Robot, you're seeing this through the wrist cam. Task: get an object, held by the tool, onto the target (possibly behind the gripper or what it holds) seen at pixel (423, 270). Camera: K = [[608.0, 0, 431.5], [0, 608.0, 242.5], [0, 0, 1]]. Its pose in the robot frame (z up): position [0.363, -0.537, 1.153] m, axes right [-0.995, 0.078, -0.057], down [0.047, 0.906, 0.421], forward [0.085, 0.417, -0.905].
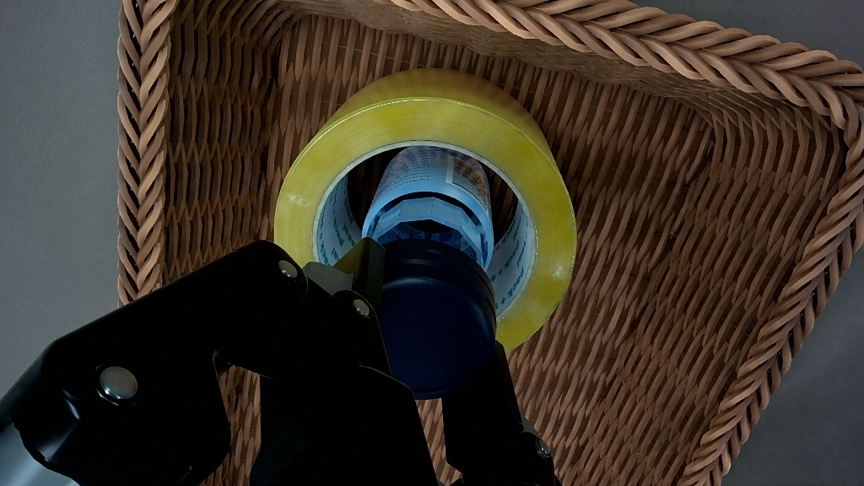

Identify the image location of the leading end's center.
[419, 301]
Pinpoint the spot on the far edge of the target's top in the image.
[415, 321]
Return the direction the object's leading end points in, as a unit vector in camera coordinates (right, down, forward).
[0.08, -0.54, 0.84]
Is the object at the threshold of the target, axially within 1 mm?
No
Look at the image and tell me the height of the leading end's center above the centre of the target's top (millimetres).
19.2
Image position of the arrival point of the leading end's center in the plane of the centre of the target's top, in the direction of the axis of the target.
[423, 271]
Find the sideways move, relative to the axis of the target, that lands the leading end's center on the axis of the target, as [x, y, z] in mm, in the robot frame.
[0.3, -0.2, 0.0]
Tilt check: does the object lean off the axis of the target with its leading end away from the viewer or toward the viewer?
Toward
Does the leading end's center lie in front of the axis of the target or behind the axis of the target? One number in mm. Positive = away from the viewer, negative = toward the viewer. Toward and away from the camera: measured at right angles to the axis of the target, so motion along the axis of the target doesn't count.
+0.1
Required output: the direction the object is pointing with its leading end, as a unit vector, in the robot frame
[-0.03, -0.13, -0.99]
